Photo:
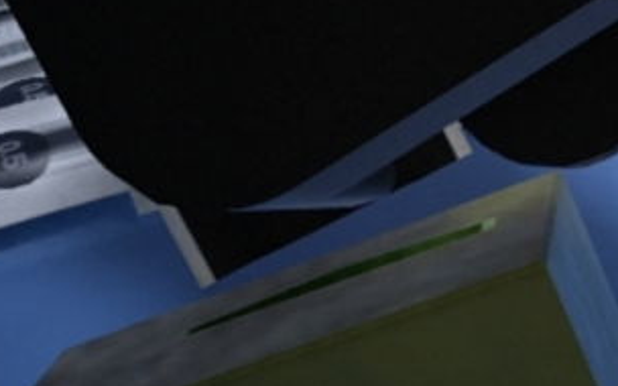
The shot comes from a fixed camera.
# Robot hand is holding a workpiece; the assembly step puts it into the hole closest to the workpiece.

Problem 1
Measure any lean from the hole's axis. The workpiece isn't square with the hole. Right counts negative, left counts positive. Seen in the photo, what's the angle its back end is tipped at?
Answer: 3°

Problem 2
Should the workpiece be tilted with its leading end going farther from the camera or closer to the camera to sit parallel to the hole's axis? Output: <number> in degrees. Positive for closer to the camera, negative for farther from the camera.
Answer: -1

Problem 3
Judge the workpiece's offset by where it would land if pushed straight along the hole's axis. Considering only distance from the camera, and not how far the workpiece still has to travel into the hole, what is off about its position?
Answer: It is too close to the camera

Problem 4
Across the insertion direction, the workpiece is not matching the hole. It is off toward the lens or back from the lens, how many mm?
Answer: Toward the lens, 2.5 mm.
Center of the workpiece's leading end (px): (337, 219)
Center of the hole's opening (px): (333, 277)
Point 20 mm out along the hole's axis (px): (237, 67)
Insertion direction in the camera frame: [0.38, 0.90, 0.23]
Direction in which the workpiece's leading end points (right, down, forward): [0.43, 0.88, 0.22]
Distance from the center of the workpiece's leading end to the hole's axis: 3.4 mm
